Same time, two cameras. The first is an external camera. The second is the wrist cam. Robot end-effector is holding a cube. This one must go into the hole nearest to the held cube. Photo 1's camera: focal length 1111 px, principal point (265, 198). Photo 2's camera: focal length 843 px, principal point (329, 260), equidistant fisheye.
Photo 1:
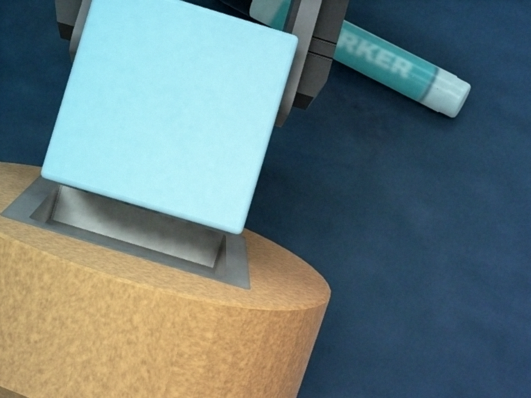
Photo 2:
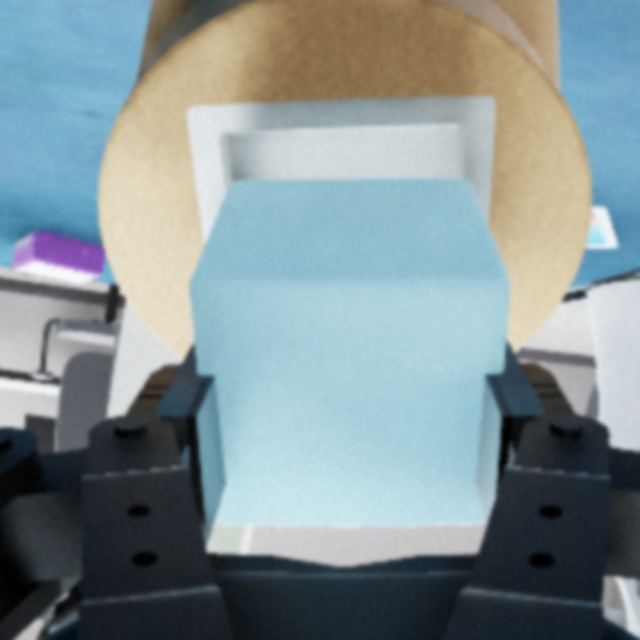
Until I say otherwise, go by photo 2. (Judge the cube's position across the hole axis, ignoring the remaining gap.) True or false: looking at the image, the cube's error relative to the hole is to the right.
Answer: True
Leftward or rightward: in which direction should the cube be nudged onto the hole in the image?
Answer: Leftward
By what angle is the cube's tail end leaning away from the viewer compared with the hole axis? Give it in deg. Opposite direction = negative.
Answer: -10
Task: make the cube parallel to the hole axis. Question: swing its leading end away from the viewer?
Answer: no
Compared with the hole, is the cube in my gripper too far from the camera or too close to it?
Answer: It's too far from the camera.
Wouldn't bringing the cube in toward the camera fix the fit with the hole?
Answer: Yes
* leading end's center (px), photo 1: (145, 205)
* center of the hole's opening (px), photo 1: (136, 227)
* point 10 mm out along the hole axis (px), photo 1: (146, 192)
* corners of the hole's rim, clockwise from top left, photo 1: (58, 184), (225, 234), (226, 277), (28, 218)
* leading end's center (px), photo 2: (351, 286)
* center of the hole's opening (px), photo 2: (345, 232)
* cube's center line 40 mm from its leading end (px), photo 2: (350, 385)
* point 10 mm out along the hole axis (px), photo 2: (346, 257)
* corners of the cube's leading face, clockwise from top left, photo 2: (229, 178), (470, 177), (459, 383), (243, 384)
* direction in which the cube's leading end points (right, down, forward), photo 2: [0.02, -0.40, 0.91]
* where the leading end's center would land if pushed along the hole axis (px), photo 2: (350, 265)
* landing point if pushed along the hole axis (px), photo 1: (136, 234)
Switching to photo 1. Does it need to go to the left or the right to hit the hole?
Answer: left
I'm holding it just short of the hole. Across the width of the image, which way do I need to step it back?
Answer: To the left.
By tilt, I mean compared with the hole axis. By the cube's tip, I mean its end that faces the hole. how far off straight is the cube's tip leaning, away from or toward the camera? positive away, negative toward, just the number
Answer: -10°
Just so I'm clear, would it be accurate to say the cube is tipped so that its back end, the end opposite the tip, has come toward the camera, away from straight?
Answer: No
